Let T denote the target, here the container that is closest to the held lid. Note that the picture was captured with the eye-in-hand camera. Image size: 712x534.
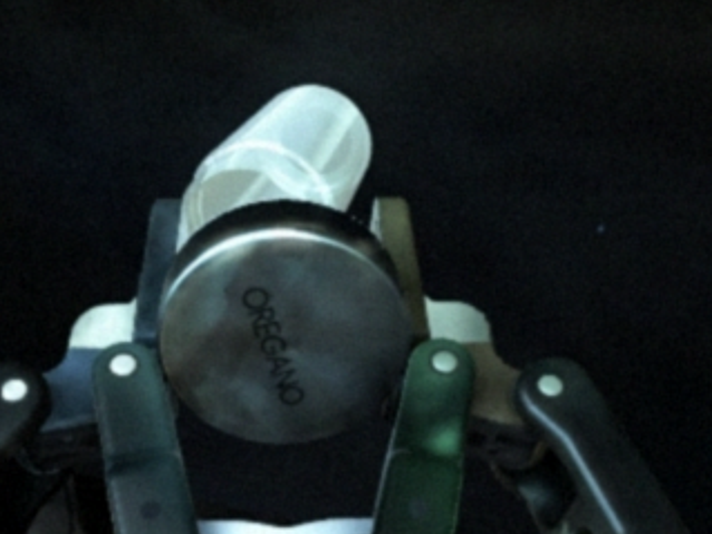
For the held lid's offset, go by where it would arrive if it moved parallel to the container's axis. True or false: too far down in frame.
False

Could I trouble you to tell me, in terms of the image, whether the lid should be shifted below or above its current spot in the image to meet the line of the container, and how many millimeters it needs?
Below, 13 mm

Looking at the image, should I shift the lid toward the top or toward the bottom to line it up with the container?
Shift it toward the bottom of the image.

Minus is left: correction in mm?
-26 mm

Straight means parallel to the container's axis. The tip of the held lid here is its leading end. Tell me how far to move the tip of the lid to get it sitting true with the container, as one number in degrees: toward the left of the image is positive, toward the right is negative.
-15.5°

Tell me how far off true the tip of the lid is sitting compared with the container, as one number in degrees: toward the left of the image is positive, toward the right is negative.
15.5°

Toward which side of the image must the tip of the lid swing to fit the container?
Right
